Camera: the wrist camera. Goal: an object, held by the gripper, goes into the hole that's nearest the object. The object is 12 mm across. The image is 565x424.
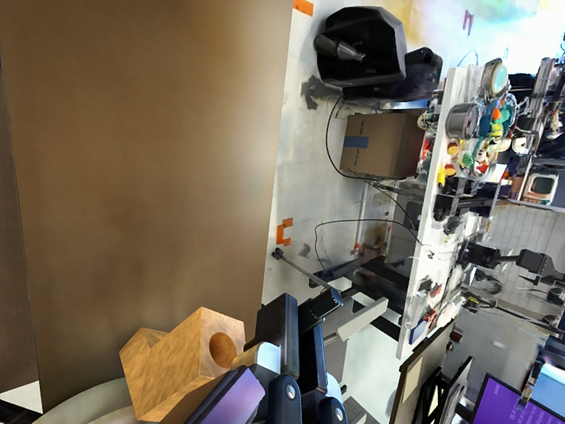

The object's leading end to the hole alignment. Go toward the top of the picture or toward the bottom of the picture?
Up

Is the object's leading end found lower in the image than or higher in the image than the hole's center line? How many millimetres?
Lower, 9.6 mm

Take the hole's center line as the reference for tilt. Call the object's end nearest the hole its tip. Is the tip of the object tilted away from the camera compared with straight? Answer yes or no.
yes

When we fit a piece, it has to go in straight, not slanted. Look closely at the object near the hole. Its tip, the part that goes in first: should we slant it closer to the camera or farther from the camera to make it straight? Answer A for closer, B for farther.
A

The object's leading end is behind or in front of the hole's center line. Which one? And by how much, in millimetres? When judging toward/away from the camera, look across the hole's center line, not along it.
Behind, 8.4 mm

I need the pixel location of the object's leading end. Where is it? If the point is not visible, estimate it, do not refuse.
[251, 353]

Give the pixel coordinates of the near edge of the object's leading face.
[245, 358]

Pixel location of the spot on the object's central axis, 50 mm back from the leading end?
[326, 303]

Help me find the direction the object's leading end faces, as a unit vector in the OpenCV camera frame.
[-0.72, 0.62, 0.31]

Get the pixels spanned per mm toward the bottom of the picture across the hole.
2.1

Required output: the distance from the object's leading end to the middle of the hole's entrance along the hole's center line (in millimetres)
7.3 mm

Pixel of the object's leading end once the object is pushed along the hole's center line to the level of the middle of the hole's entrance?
[242, 360]

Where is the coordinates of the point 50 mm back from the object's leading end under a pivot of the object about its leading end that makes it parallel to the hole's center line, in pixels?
[326, 301]

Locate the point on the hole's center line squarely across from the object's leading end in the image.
[233, 342]
